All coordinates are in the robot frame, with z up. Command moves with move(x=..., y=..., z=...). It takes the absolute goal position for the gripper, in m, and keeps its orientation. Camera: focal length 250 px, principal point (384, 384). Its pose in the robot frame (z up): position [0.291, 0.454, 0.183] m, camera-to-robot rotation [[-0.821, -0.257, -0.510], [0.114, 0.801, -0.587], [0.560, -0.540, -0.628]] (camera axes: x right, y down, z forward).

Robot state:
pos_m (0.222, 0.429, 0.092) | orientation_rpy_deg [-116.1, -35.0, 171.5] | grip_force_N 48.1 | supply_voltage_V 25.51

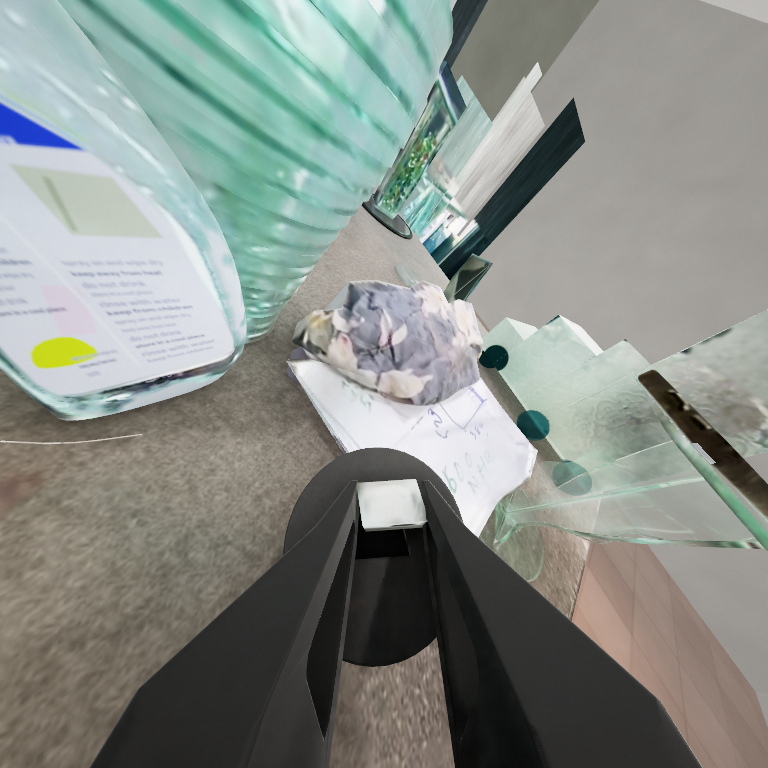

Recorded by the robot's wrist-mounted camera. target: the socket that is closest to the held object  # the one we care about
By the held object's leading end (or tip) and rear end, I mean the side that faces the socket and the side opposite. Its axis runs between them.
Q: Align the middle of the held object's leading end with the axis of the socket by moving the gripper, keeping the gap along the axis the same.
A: move(x=0.228, y=0.437, z=0.087)
